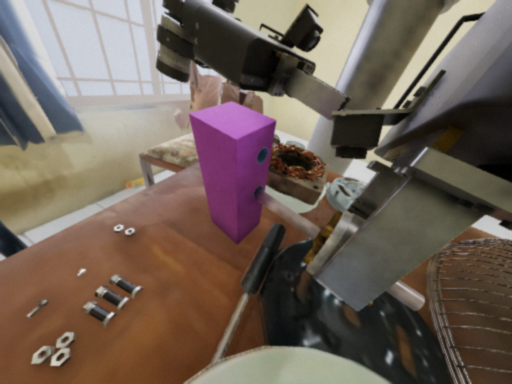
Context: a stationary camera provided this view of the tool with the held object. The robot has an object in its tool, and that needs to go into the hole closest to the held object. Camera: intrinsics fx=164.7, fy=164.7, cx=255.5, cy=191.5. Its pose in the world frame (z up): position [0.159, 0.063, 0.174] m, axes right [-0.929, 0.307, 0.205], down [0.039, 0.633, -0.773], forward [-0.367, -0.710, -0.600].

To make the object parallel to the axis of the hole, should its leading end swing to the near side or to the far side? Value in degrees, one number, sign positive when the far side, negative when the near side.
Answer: 0
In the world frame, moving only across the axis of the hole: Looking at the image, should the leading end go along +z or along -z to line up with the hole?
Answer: +z
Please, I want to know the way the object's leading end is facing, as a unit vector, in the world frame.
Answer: [0.53, -0.85, -0.01]
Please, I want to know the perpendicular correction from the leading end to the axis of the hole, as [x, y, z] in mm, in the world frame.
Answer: [0.1, 0.1, 2.9]
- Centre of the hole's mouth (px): [258, 191]
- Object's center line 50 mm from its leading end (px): [308, 228]
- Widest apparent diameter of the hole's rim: 14 px
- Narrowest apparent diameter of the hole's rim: 6 px
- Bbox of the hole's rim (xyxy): [253, 185, 262, 197]
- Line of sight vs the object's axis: 67°
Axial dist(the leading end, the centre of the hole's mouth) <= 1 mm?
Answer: Yes
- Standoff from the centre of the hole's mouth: 0 mm
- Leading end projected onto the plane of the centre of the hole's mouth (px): [257, 193]
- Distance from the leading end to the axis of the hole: 3 mm
